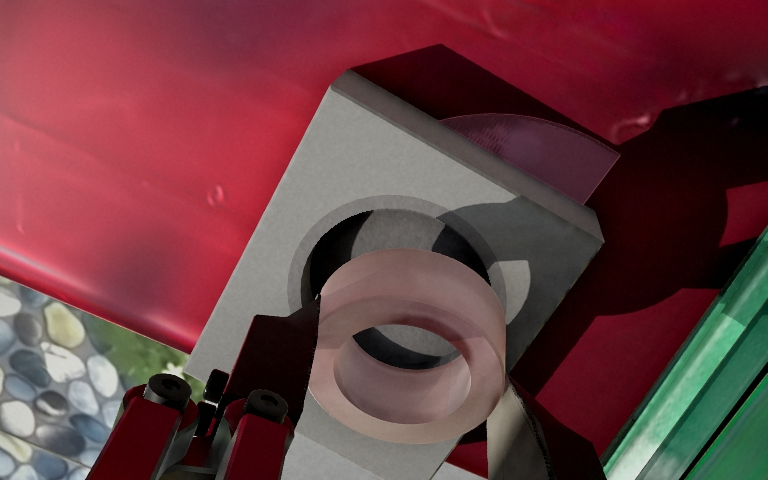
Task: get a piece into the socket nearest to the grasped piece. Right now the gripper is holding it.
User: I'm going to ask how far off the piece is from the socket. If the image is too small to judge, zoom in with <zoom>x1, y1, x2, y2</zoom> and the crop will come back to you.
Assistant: <zoom>240, 60, 620, 440</zoom>
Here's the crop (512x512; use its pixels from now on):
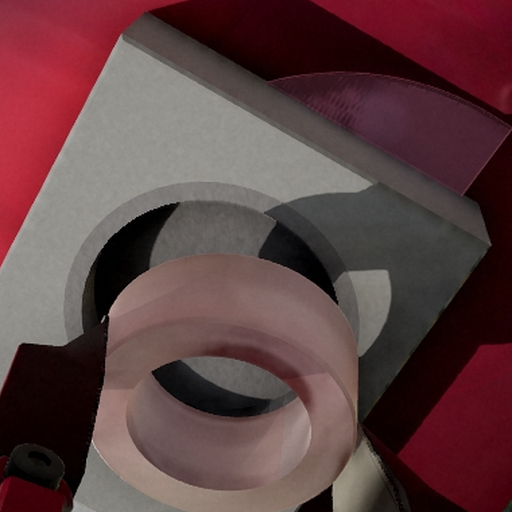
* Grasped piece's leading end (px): (229, 354)
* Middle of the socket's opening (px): (208, 323)
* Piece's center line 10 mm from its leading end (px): (222, 396)
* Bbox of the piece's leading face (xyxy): [104, 251, 358, 445]
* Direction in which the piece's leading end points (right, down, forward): [0.13, -0.58, 0.81]
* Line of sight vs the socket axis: 26.6°
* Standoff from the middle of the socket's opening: 11.2 mm
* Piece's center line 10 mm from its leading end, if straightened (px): (222, 384)
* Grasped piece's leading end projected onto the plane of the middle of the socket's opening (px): (236, 325)
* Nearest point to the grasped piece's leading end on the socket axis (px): (200, 352)
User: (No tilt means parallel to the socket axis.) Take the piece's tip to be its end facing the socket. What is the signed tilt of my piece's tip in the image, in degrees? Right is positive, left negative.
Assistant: -3.4°
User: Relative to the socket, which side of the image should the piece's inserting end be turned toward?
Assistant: Right
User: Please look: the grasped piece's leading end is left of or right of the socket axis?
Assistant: Right
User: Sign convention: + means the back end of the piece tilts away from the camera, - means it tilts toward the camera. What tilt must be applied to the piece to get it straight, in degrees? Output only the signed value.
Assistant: -13.7
